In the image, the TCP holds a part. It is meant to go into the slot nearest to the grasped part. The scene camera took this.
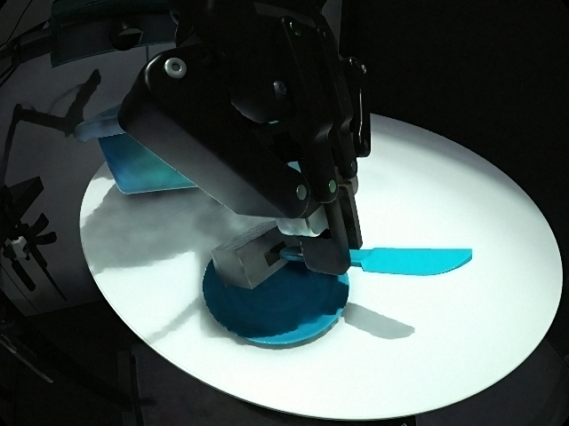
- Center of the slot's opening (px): [276, 253]
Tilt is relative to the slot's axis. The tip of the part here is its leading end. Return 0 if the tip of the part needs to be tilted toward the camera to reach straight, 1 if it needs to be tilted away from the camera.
1
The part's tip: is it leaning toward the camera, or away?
toward
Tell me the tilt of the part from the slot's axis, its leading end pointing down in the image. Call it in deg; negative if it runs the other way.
-4
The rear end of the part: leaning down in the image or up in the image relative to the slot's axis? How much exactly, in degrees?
4 deg down
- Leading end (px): [282, 251]
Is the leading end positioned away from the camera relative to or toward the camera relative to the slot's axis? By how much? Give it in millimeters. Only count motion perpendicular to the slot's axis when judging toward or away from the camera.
1.9 mm away
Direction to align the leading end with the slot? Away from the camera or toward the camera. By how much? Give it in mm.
1.9 mm toward
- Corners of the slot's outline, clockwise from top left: [263, 253], [283, 240], [288, 252], [268, 267]
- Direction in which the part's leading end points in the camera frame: [-0.74, 0.04, 0.67]
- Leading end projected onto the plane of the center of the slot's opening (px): [278, 251]
